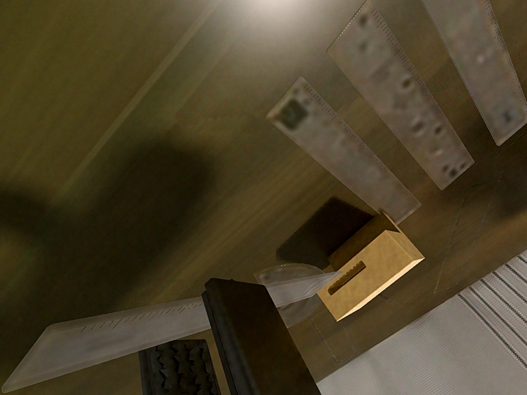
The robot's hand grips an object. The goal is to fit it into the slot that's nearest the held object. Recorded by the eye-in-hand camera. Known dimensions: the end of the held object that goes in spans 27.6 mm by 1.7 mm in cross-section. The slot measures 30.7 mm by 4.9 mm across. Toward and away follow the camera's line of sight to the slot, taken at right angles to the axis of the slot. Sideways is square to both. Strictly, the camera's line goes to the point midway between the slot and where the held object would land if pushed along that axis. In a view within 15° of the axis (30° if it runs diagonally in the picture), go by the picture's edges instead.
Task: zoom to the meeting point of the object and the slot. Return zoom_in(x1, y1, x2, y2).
zoom_in(260, 200, 420, 360)
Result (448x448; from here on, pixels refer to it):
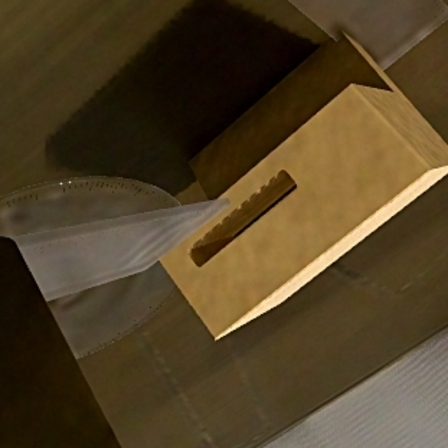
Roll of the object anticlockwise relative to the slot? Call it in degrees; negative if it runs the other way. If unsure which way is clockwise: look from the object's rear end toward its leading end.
-3
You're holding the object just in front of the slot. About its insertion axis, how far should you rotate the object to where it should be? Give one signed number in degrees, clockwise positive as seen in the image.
-3°
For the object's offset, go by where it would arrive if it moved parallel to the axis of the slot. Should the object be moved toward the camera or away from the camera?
toward the camera
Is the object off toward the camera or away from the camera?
away from the camera
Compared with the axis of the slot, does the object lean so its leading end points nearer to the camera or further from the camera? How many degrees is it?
nearer, 1°
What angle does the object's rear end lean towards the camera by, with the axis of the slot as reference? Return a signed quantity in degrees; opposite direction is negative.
-1
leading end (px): (186, 234)
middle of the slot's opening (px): (240, 219)
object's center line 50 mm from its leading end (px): (75, 263)
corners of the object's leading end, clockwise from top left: (142, 263), (227, 197), (231, 204), (146, 269)
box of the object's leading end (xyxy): [142, 197, 231, 269]
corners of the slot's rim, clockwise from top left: (185, 251), (283, 168), (298, 186), (198, 269)
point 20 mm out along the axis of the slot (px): (208, 227)
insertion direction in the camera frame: [0.55, 0.13, 0.82]
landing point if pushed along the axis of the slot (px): (195, 232)
